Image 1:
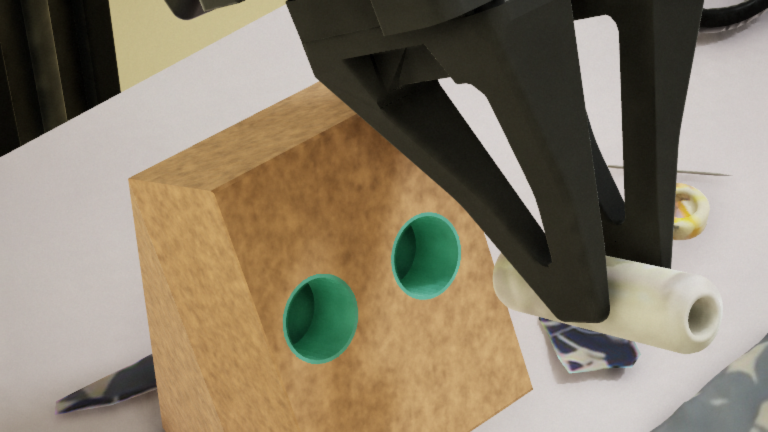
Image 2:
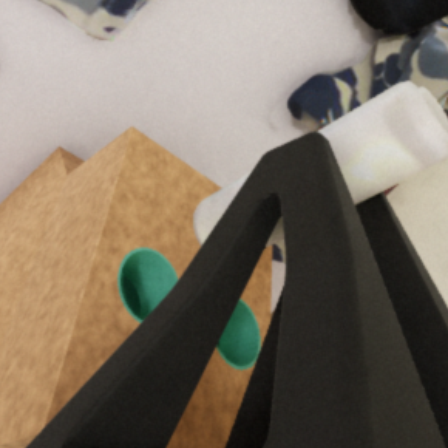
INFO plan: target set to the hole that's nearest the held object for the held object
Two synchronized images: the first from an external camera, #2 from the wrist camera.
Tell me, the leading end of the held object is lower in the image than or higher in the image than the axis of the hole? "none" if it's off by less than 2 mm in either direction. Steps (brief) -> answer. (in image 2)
Leading end at (212, 234), hole at (150, 285)
Gap along the axis ≈ 26.8 mm
Pushed straight in, it lands at (142, 270)
Its miss has a component of 17.6 px toward the top of the picture
Scale that way ≈ 3.88 px/mm
Offset = 17.6 / 3.88 = 4.5 mm
=> higher
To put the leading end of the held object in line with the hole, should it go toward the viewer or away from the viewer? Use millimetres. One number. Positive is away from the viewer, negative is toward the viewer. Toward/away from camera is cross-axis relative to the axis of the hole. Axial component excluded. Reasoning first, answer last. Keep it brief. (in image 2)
Image 2: leading end at (212, 234), hole at (150, 285)
Image 1: leading end at (514, 273), hole at (426, 256)
Let g be the gap along the axis, d the offset away from image 2's camera, and s the offset downward in image 2
s ≈ -4.5 mm
In image 2 it looks 17.5 mm out along the axis: 0.67 g + 0.74 d + 0.02 s = 17.5
In image 1 it looks 0.4 mm across the axis (down is positive): 0.98 d - 0.2 s = 0.4
Solving: g = 26.8 mm, d = -0.5 mm
=> 0.5
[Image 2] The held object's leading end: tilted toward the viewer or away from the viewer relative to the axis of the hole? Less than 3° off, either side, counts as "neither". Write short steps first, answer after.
If it were straight, the held object would be seen about 50° from end-on
It's seen about 52° from end-on
Its tail end leans 52 - 50 = 2° away from the viewer, so its leading end points toward the viewer
=> neither
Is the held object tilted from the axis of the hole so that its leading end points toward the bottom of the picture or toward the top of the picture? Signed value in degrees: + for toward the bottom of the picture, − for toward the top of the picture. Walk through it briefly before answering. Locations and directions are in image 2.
Leading end at (212, 234)
50 mm back along its center line: (398, 133)
If it were straight, that would be at (398, 139)
The difference has a component of 5.5 px toward the top of the picture
At about 5.47 px/mm, that's 5.5 / 5.47 = 1.0 mm
Its tail end leans asin(1.0 / 50) = 1° that way, so its leading end points toward the bottom of the picture
=> 1
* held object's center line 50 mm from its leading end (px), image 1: (673, 310)
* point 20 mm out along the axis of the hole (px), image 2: (202, 261)
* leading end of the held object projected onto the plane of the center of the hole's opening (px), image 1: (441, 260)
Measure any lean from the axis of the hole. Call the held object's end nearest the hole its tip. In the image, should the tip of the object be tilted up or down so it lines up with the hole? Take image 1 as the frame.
down
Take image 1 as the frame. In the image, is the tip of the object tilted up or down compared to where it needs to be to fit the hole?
up
